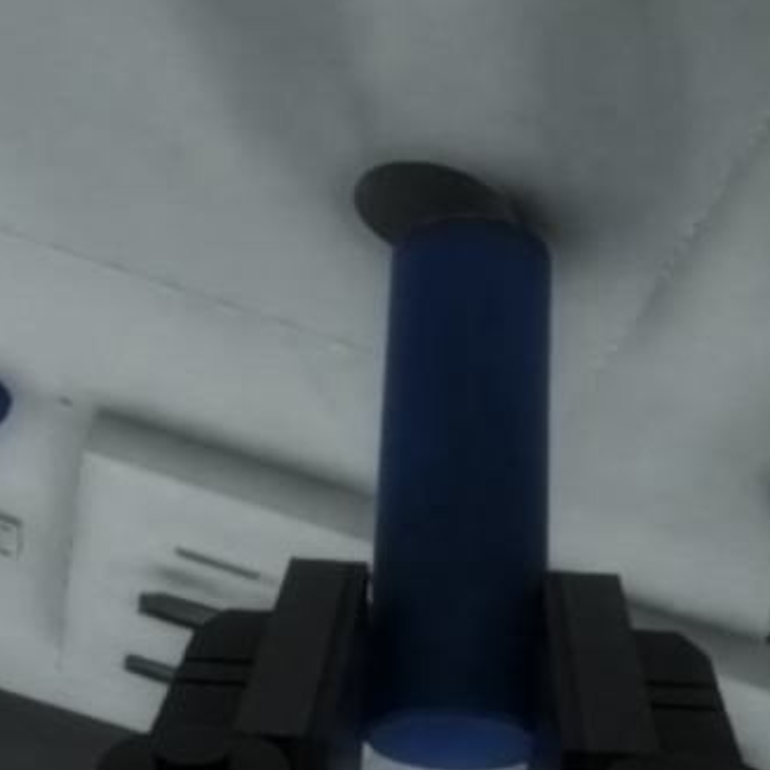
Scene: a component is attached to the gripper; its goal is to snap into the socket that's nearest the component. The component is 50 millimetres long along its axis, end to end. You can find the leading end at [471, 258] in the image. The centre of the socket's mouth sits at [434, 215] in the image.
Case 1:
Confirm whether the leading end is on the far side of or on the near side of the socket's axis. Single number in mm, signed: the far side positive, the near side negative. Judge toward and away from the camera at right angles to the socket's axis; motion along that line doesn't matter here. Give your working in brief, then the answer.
Leading end at [471, 258], socket at [434, 215]
Gap along the axis ≈ 4.1 mm
Pushed straight in, it lands at [480, 224]
Its miss has a component of 4.2 px to the near side
Scale that way ≈ 5.6 px/mm
Offset = 4.2 / 5.6 = 0.8 mm
=> -0.8
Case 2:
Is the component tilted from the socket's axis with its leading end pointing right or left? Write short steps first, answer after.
Leading end at [471, 258]
50 mm back along its center line: [450, 741]
If it were straight, that would be at [341, 726]
The difference has a component of 109.0 px right
At about 11.54 px/mm, that's 109.0 / 11.54 = 9.4 mm
Its back end leans asin(9.4 / 50) = 11° that way, so its leading end points left
=> left
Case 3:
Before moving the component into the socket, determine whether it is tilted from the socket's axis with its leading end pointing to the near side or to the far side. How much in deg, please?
far side, 2°
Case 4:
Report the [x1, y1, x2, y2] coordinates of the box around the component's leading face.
[390, 211, 551, 301]
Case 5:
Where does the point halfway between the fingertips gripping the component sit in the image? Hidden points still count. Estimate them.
[447, 702]
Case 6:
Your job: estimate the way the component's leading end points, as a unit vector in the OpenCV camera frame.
[0.05, -0.88, 0.46]
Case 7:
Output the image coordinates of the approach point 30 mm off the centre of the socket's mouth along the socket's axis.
[359, 474]
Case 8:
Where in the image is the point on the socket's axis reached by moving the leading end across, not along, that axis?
[424, 249]
